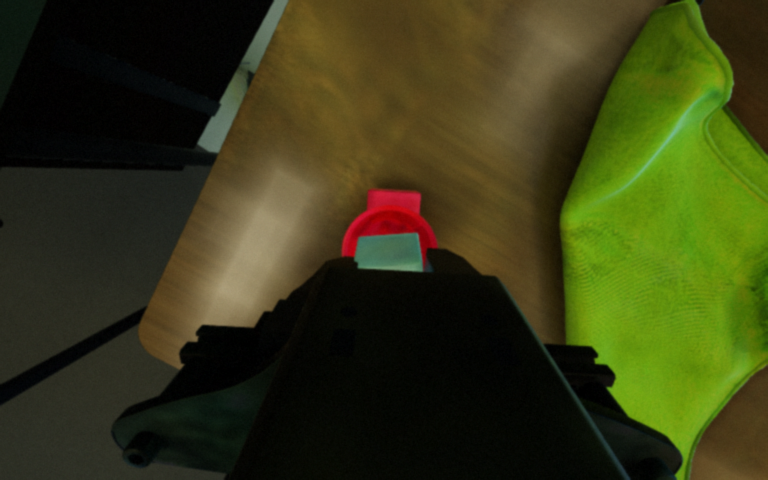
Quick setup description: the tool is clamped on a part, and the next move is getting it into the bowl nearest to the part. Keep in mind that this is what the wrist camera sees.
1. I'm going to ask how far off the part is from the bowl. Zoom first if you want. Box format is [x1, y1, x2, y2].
[290, 160, 500, 370]
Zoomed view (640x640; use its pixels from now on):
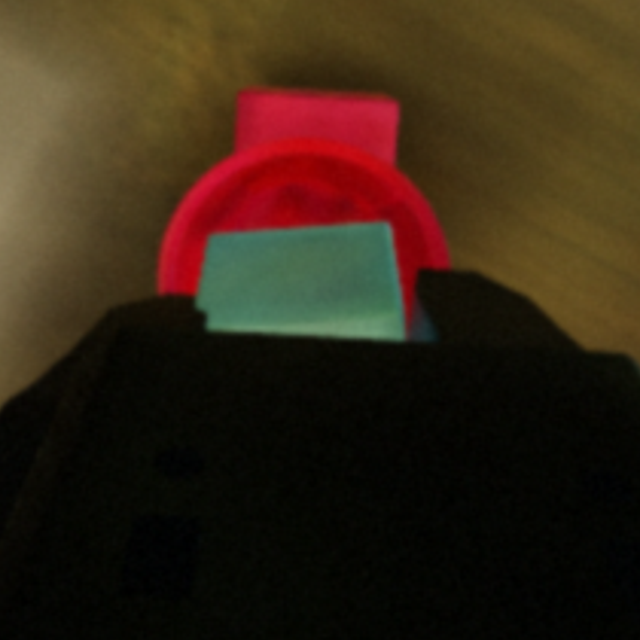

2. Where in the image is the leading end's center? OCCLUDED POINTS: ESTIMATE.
[305, 305]

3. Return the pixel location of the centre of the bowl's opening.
[303, 284]

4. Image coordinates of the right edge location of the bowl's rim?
[436, 285]

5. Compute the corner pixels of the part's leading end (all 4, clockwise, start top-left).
[206, 230], [389, 217], [397, 374], [228, 385]

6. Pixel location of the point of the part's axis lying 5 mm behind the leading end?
[305, 325]

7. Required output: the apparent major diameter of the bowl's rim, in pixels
264 px

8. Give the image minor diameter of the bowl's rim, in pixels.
255 px

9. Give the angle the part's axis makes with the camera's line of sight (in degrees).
31°

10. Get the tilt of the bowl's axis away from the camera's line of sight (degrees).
13°

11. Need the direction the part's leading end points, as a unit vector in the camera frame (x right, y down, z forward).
[0.02, -0.46, 0.89]

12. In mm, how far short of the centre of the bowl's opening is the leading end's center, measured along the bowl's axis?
Unclear from nearly end-on: roughly 25 to 42 mm. A side view would help.

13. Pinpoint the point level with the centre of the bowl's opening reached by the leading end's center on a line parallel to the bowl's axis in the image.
[304, 258]

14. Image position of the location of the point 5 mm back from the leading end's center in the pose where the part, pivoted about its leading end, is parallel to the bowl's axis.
[305, 315]

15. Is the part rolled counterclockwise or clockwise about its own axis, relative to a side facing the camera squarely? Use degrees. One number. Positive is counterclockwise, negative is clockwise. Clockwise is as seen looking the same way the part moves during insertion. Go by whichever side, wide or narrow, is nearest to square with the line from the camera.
+5

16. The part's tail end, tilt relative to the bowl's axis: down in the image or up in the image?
down

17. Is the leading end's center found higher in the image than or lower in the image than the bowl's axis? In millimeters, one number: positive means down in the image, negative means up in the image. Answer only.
-4

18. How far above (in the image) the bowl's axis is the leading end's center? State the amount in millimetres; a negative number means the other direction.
+4

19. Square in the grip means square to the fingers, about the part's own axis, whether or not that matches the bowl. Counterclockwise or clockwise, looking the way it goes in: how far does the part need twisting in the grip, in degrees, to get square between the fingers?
clockwise, 8 degrees

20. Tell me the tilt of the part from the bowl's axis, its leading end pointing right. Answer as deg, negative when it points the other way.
0

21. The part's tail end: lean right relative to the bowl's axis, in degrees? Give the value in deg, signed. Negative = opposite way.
0
